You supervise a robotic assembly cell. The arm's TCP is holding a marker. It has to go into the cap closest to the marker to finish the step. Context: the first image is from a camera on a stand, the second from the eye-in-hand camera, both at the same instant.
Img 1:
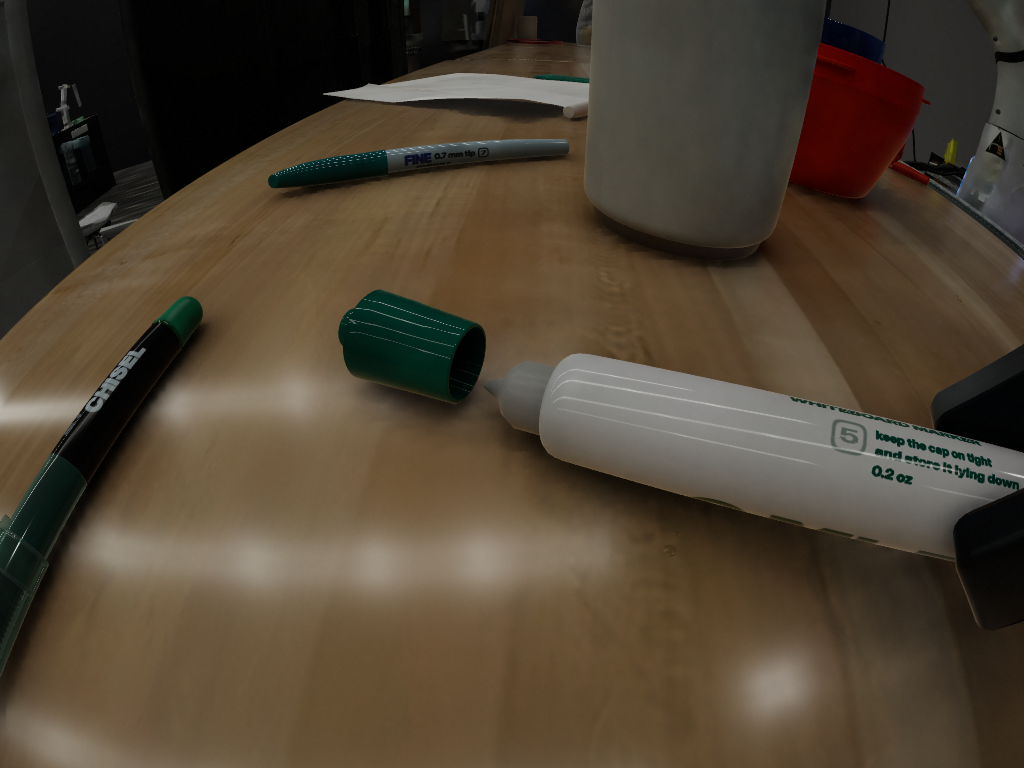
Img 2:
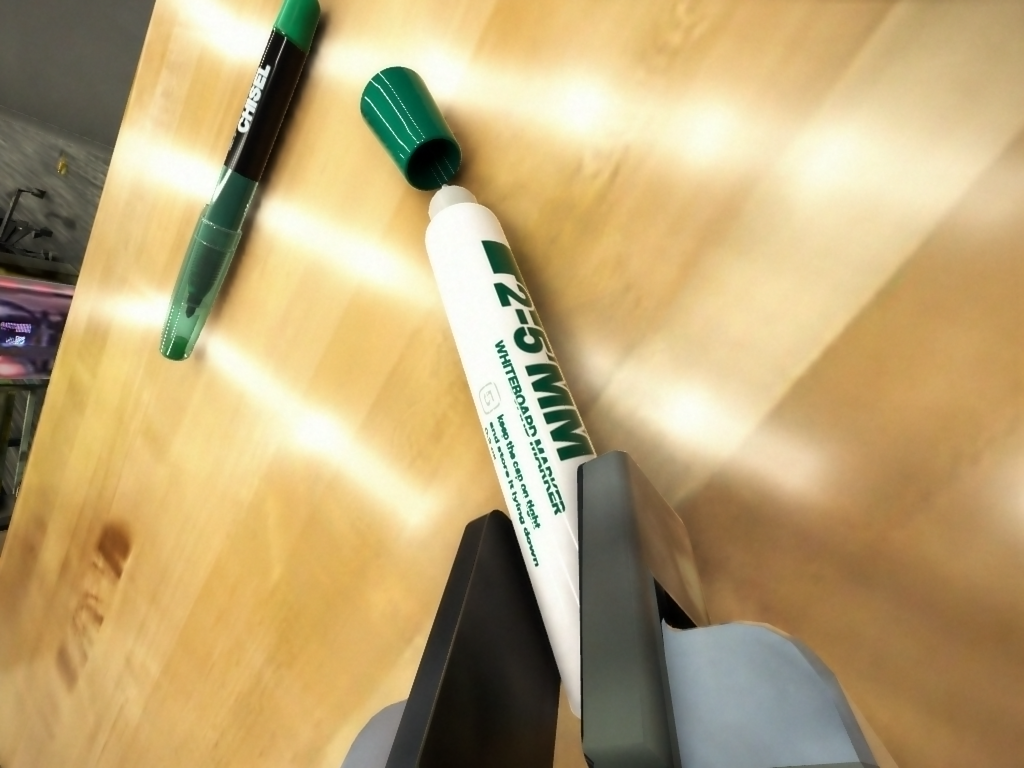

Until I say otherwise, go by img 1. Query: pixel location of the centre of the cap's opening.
[468, 364]

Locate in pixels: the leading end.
[485, 385]

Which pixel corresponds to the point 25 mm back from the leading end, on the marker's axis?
[618, 417]

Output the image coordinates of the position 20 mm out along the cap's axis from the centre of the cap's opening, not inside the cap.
[573, 396]

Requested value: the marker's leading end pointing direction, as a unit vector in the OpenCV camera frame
[-0.85, -0.20, 0.49]

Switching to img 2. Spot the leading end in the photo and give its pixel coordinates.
[444, 185]

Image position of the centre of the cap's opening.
[433, 165]

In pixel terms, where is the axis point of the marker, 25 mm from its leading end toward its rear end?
[473, 263]

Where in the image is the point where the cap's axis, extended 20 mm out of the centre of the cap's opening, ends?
[473, 226]

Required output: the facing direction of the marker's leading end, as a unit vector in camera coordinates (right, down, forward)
[-0.31, -0.87, 0.37]

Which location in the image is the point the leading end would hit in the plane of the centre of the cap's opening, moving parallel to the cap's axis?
[437, 173]

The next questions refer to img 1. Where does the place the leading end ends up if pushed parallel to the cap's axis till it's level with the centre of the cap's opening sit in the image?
[465, 378]

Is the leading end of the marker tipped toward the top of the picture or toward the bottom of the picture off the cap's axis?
Down

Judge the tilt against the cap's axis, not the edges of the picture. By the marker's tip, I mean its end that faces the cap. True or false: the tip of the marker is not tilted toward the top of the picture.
True

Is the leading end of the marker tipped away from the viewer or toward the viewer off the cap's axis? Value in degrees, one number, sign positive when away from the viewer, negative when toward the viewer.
12.4

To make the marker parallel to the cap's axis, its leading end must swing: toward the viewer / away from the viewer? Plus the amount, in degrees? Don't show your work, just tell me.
12.4 deg toward

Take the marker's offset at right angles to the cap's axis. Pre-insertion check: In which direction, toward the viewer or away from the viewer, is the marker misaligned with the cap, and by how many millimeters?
Away from the viewer, 1.0 mm

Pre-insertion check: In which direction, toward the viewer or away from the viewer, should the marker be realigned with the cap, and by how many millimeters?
Toward the viewer, 1.0 mm

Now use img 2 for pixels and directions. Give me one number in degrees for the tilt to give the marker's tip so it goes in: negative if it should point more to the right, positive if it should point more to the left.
+8.9°

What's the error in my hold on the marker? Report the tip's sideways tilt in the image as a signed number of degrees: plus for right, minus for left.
8.9°
